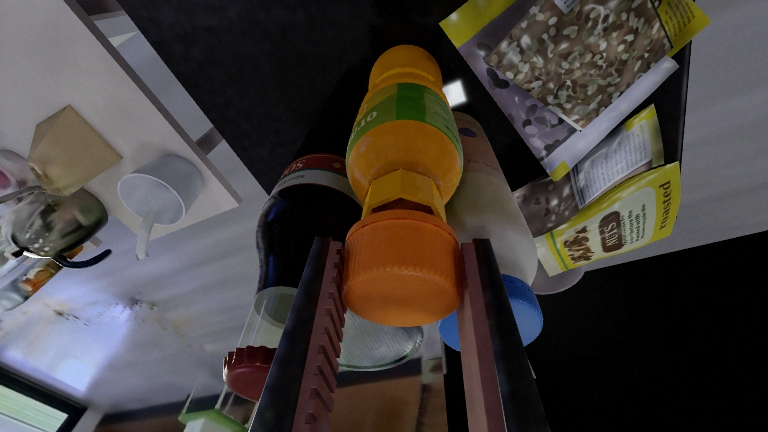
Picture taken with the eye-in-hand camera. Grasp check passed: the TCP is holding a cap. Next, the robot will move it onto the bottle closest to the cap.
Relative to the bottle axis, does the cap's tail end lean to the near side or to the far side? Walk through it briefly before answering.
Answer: If it were straight, the cap would be seen about 43° from end-on
It's seen about 53° from end-on
Its tail end leans 53 - 43 = 10° to the far side, so its leading end points to the near side
Final answer: Far side
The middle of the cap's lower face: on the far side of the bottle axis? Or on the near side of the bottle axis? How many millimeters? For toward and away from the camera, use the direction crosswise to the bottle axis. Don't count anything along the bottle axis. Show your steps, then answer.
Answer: Leading end at [401, 247], bottle at [402, 229]
Gap along the axis ≈ 7.9 mm
Pushed straight on, it lands at [401, 230]
Its miss has a component of 0.2 px to the far side
Scale that way ≈ 2.52 px/mm
Offset = 0.2 / 2.52 = 0.1 mm
Final answer: 0.1 mm to the far side
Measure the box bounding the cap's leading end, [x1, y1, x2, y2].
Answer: [345, 209, 458, 277]
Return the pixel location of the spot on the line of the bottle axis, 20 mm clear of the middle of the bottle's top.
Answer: [401, 279]
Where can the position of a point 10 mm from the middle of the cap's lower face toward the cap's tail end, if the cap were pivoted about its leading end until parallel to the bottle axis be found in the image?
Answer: [400, 273]
